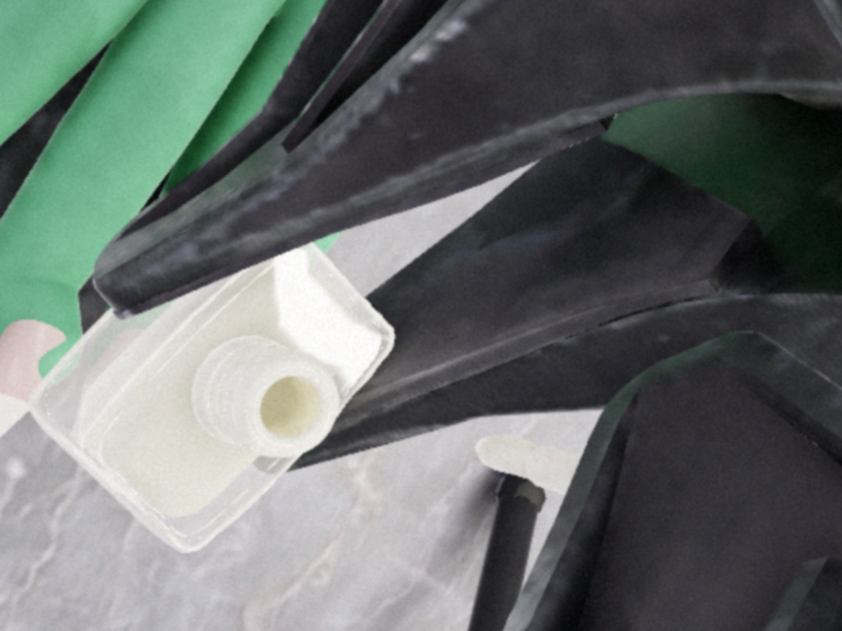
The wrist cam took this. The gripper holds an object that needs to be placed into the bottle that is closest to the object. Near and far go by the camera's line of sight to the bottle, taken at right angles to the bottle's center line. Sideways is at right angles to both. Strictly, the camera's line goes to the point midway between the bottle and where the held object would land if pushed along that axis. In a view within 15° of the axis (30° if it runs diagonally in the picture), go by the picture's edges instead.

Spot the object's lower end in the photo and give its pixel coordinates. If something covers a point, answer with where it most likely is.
(486, 446)
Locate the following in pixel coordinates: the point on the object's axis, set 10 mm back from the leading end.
(541, 464)
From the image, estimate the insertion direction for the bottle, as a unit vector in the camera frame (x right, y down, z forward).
[-0.52, 0.00, 0.86]
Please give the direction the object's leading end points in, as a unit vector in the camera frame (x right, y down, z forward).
[-0.53, -0.02, 0.85]
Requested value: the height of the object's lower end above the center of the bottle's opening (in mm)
26.8
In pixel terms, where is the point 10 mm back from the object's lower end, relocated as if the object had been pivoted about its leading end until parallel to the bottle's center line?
(539, 462)
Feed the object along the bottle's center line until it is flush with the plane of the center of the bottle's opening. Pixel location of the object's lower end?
(368, 410)
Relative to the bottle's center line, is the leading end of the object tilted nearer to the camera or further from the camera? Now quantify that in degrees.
1 degree nearer
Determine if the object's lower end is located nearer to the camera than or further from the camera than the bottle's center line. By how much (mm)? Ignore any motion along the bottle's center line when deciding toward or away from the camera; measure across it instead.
8.7 mm further
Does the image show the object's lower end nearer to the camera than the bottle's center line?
No
